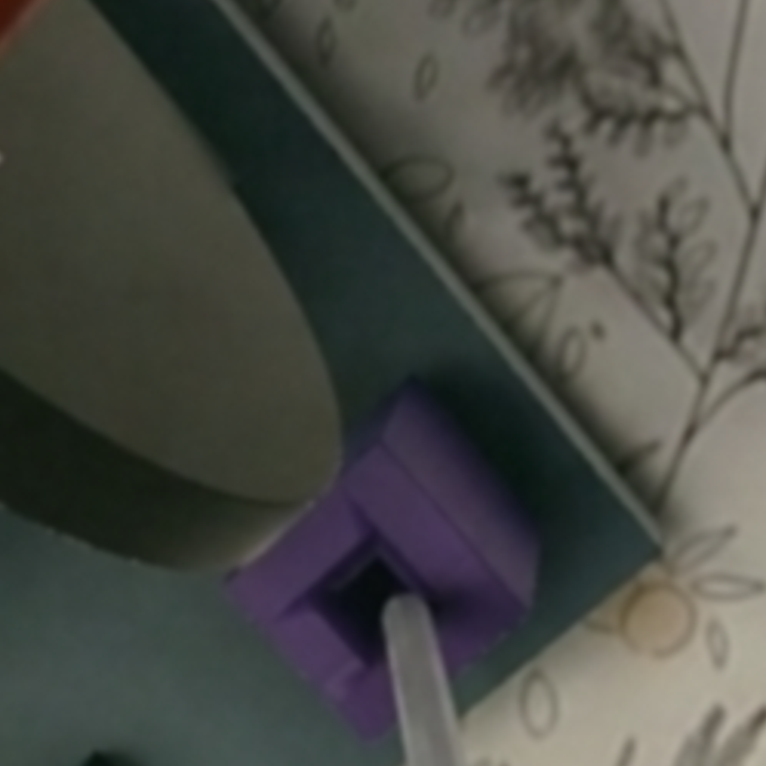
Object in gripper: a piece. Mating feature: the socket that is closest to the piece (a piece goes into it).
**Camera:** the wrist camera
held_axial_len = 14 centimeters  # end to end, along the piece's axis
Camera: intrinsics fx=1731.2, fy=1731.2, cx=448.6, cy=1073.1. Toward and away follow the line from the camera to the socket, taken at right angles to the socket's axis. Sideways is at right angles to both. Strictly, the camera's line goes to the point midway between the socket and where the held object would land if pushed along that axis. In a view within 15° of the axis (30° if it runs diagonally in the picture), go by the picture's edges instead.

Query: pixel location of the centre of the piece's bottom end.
(405, 610)

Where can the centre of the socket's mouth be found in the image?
(374, 601)

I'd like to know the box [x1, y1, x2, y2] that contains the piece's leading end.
[384, 590, 425, 630]

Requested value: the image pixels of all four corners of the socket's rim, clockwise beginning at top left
(307, 595), (376, 533), (442, 606), (372, 666)

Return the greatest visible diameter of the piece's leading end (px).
41

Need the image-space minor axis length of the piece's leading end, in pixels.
40

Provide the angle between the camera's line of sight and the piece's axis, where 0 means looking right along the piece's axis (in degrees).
18

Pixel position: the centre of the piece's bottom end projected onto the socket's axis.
(372, 606)

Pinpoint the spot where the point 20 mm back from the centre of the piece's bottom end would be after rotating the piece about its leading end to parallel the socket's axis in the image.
(384, 672)

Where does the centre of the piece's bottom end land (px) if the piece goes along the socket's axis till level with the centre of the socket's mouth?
(406, 605)

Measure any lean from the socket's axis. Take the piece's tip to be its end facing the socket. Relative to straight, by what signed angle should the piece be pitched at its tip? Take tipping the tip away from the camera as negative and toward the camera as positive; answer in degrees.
+5°

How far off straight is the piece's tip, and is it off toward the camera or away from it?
5°, away from the camera

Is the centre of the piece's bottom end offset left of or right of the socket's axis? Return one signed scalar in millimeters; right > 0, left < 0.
4

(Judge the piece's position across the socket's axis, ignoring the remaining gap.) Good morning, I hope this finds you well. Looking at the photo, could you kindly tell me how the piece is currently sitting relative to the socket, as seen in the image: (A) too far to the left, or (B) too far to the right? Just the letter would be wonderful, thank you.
B

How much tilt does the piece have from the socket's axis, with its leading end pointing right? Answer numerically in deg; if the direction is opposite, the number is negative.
-9

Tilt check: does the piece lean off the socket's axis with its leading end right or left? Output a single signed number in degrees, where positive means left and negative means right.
9

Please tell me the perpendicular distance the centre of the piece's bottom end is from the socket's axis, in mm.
4
